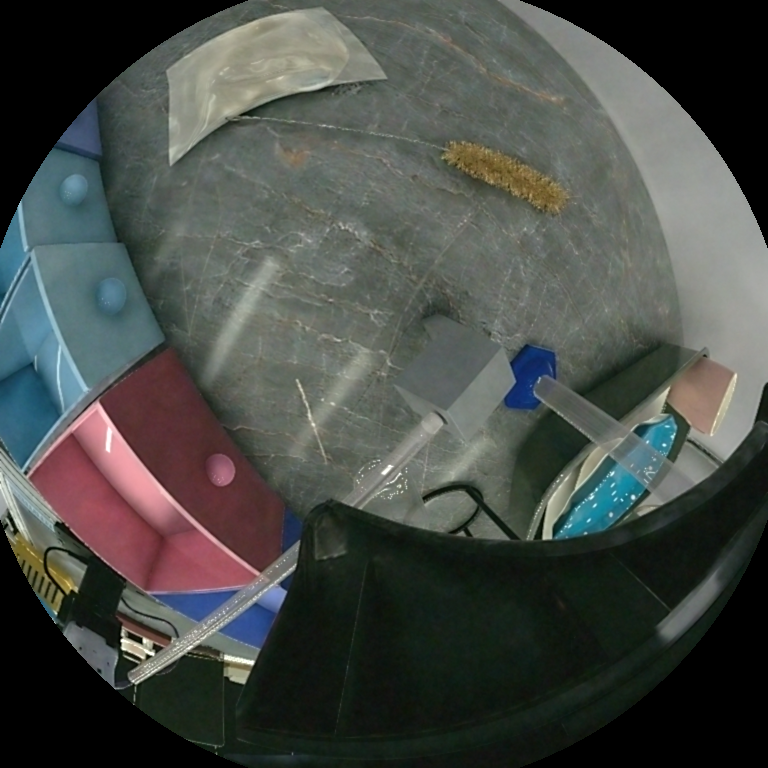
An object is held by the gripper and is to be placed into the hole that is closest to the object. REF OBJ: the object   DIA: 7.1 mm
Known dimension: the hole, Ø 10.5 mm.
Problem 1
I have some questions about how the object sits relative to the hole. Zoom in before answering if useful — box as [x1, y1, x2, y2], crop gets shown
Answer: [390, 380, 490, 480]
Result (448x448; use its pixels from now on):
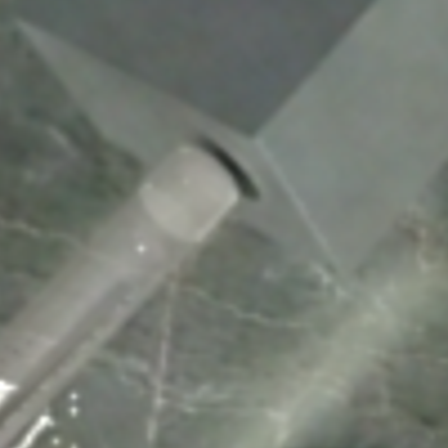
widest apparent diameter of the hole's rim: 116 px
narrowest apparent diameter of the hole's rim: 27 px
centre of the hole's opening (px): (217,161)
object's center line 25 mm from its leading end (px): (17,373)
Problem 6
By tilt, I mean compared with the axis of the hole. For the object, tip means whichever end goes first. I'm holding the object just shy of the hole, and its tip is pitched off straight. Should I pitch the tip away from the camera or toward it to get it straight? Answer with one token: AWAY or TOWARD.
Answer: TOWARD
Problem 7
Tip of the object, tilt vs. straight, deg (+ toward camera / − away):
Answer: -12°
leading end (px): (206,175)
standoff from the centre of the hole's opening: 1.6 mm
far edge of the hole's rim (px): (208,171)
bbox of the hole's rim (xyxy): [174, 120, 262, 201]
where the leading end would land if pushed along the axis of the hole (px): (218,163)
